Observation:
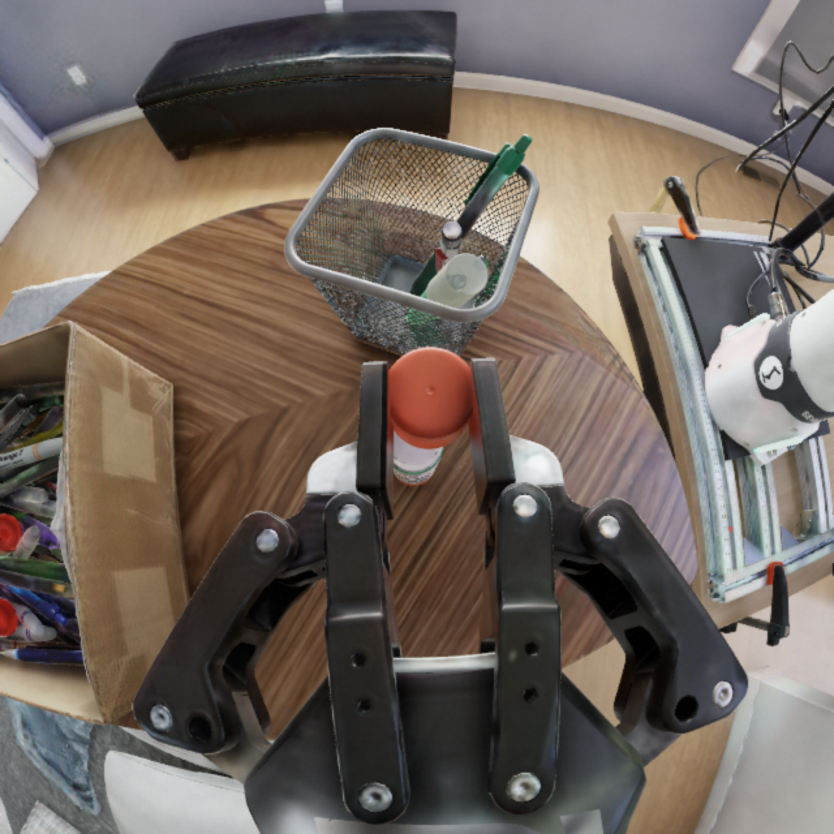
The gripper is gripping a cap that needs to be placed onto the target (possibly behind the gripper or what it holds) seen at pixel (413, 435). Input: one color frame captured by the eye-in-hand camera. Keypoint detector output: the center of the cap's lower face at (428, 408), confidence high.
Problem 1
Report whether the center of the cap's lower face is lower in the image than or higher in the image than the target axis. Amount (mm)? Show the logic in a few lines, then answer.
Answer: Leading end at (428, 408), target at (413, 435)
Gap along the axis ≈ 29.8 mm
Pushed straight on, it lands at (426, 427)
Its miss has a component of 7.9 px toward the top of the picture
Scale that way ≈ 2.56 px/mm
Offset = 7.9 / 2.56 = 3.1 mm
Final answer: 3.1 mm higher
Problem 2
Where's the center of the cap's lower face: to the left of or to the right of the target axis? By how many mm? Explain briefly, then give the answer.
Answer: Leading end at (428, 408), target at (413, 435)
Gap along the axis ≈ 29.8 mm
Pushed straight on, it lands at (426, 427)
Its miss has a component of 13.0 px right
Scale that way ≈ 2.61 px/mm
Offset = 13.0 / 2.61 = 5.0 mm
Final answer: 5.0 mm right
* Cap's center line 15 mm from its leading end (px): (430, 396)
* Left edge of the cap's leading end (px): (387, 408)
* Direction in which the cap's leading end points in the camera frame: [0.00, 0.21, 0.98]
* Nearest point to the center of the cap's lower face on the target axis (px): (413, 417)
